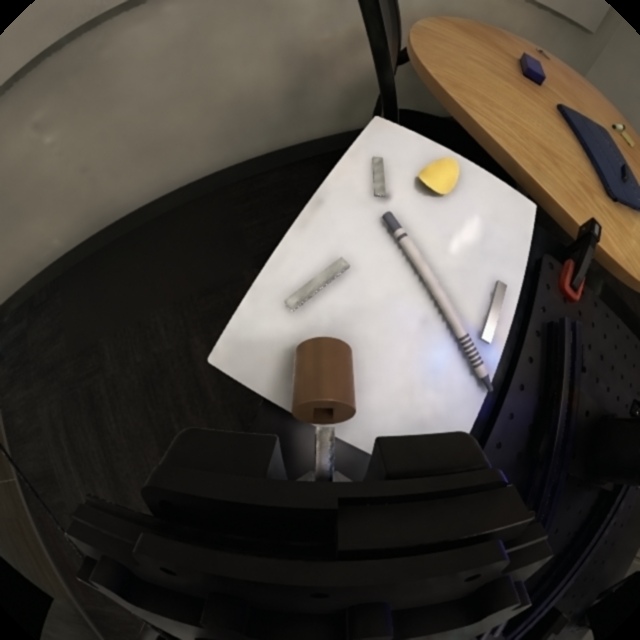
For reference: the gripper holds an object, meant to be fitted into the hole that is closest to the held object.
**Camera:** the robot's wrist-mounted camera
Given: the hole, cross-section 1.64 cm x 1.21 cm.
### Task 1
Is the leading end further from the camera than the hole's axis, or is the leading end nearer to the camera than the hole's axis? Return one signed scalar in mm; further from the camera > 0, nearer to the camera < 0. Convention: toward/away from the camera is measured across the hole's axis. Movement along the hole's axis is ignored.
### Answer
-1.7
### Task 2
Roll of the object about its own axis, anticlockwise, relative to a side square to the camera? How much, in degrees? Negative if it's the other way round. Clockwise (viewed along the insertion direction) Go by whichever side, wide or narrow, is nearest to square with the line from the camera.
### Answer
-3
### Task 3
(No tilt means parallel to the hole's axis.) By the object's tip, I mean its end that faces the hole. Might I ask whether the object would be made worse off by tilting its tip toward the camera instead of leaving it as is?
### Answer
Yes
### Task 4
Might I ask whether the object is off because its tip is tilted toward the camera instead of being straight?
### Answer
Yes
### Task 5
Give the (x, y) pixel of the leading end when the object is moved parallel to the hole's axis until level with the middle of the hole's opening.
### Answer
x=324, y=412
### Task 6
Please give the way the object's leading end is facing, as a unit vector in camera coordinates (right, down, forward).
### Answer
[0.02, -0.91, 0.41]
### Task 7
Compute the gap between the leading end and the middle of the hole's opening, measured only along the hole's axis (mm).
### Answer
9.1 mm
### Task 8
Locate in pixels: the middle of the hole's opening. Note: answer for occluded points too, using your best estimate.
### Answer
x=323, y=413
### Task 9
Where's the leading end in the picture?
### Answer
x=324, y=427
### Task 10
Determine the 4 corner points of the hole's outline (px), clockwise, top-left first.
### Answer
x=313, y=407, x=335, y=408, x=333, y=418, x=312, y=418
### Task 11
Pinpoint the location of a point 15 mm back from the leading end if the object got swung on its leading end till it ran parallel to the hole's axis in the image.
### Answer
x=324, y=452
